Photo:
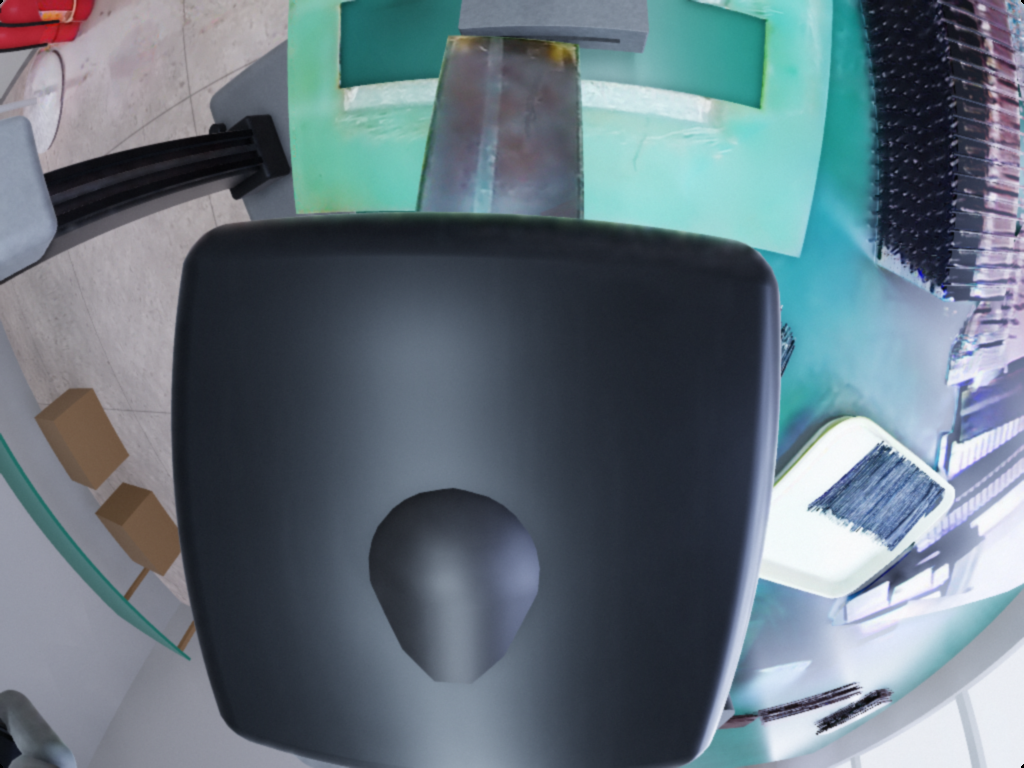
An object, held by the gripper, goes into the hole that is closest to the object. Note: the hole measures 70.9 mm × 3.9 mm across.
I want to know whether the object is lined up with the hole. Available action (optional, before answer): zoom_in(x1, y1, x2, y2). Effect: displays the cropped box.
zoom_in(310, 0, 680, 370)
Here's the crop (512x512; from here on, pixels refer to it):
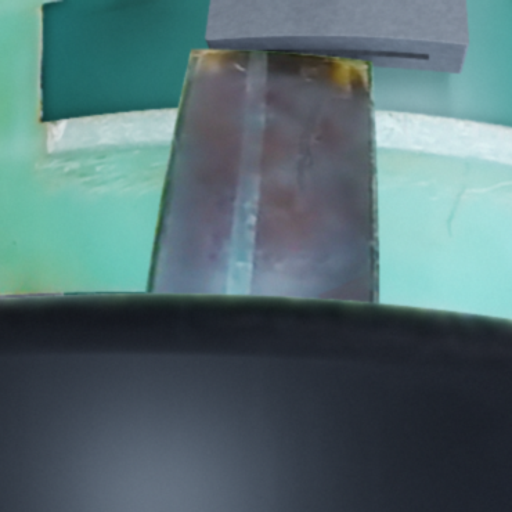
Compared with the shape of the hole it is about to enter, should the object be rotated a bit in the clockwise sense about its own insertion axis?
No
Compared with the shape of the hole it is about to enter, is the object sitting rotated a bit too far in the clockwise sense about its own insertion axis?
Yes
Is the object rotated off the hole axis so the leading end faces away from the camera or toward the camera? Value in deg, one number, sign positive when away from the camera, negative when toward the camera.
16.9
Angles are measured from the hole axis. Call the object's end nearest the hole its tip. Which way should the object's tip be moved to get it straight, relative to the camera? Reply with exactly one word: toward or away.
toward
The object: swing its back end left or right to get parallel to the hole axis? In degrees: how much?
left, 0.3°
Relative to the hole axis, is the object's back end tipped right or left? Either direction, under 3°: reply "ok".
ok
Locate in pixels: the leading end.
[282, 54]
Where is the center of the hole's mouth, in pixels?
[336, 52]
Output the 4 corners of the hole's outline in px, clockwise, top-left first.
[243, 51], [429, 54], [428, 59], [245, 56]
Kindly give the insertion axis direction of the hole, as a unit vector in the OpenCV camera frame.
[0.06, -0.98, -0.18]
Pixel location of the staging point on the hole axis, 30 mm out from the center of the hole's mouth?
[333, 114]
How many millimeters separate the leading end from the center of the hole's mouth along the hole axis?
1 mm
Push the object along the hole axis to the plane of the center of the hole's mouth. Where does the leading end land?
[282, 53]
